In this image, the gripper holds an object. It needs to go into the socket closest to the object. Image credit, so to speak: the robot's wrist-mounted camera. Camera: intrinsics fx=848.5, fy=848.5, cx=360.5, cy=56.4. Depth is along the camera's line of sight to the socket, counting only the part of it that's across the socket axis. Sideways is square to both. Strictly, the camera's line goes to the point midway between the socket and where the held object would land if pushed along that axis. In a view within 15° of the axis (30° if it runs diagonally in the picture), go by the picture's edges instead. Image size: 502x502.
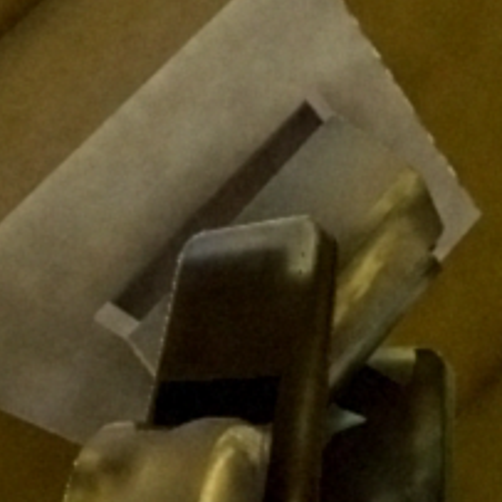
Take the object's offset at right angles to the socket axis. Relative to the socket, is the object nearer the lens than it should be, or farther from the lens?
Farther

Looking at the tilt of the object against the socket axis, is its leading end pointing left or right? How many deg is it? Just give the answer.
Left, 2°

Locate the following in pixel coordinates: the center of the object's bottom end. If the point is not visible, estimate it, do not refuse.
[295, 278]

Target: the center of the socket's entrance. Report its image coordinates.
[279, 264]

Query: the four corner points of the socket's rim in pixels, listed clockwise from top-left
[316, 88], [419, 223], [247, 414], [91, 318]

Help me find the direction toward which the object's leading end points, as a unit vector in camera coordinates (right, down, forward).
[-0.64, -0.38, 0.67]

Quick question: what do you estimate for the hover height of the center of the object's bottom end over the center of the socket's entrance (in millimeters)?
2 mm

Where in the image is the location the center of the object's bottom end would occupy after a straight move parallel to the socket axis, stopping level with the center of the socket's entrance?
[287, 270]
